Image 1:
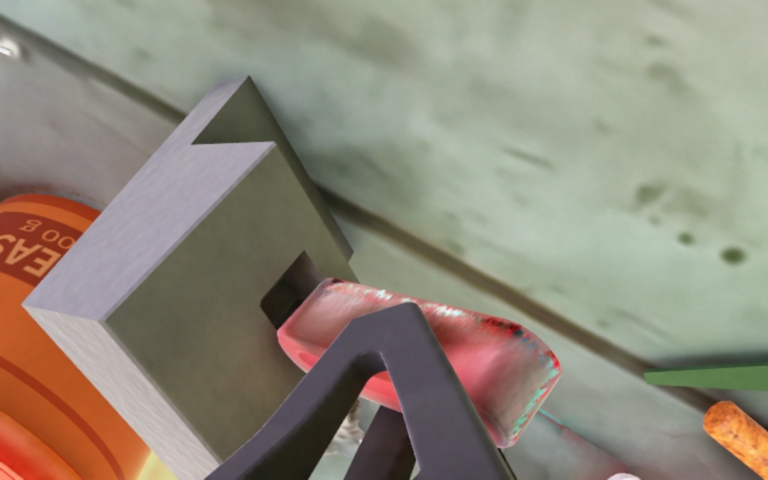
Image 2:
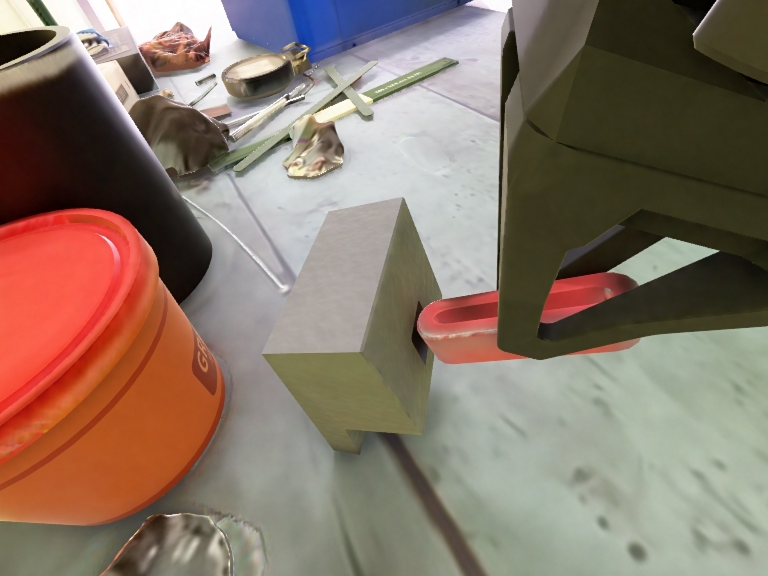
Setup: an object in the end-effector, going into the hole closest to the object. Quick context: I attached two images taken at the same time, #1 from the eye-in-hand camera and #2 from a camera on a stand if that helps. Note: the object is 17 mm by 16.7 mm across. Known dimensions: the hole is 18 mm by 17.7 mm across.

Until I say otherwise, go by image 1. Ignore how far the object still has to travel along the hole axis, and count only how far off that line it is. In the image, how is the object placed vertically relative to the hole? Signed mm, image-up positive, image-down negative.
-4.3 mm
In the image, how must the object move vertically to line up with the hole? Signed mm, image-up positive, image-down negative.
+4.3 mm
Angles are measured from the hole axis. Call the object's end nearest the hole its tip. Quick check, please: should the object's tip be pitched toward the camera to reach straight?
Yes
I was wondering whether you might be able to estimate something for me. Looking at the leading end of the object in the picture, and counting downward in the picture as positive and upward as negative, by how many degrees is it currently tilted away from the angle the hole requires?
-5°
